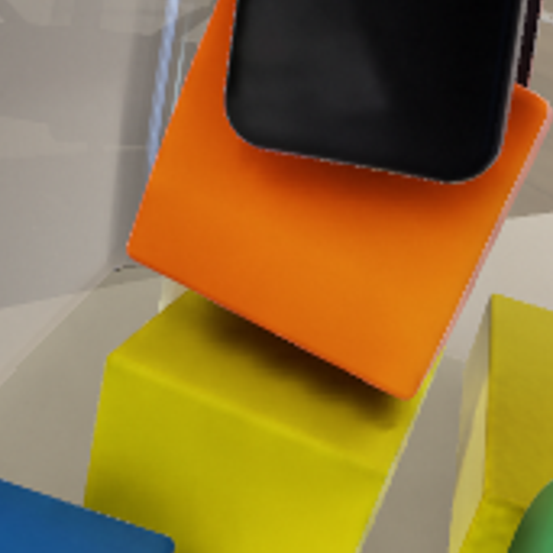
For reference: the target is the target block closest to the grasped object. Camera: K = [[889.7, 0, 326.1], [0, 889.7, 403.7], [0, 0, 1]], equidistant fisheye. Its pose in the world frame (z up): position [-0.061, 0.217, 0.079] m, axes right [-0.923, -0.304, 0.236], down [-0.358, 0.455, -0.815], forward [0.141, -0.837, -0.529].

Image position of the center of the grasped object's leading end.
x=305, y=297
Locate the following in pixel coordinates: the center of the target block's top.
x=294, y=341
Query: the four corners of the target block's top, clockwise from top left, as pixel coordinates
x=101, y=352, x=226, y=252, x=451, y=334, x=388, y=466
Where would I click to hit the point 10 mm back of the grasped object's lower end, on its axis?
x=343, y=211
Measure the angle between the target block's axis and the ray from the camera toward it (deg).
61.4°
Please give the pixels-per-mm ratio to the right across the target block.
9.3
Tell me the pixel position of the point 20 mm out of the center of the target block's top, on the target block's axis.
x=339, y=168
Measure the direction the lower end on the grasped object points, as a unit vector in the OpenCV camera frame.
[-0.40, 0.83, 0.40]
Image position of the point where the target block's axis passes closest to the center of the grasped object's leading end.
x=305, y=297
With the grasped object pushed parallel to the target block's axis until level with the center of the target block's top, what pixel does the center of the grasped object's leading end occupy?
x=293, y=341
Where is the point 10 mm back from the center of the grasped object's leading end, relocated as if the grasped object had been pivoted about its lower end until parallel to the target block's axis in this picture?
x=328, y=209
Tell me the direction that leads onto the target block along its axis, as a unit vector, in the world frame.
[0.00, 0.00, -1.00]
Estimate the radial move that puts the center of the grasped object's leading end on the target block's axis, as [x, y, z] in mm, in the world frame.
[0.0, -0.1, 0.0]
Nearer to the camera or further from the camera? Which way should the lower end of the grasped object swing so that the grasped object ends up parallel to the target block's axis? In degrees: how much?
further, 7.5°
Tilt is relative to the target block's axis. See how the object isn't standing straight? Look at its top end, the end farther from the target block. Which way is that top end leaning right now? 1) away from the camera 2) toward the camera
1
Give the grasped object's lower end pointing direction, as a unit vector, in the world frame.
[0.13, 0.16, -0.98]
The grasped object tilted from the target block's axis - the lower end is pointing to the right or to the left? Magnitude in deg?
left, 9.1°
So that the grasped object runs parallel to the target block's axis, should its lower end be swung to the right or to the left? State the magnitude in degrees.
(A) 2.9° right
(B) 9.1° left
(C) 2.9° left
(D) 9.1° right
D
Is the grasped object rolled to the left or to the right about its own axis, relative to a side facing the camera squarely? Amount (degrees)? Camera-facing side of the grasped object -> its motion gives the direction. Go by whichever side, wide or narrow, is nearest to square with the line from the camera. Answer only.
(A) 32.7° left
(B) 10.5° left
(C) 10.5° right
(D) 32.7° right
B
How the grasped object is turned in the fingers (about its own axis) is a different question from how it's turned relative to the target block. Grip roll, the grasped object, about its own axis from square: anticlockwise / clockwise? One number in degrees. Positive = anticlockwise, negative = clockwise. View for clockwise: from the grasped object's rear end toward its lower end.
0.1
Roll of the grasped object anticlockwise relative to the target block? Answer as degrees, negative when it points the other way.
-1.0
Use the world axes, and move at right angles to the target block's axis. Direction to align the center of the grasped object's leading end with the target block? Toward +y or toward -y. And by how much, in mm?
-y, 0.1 mm
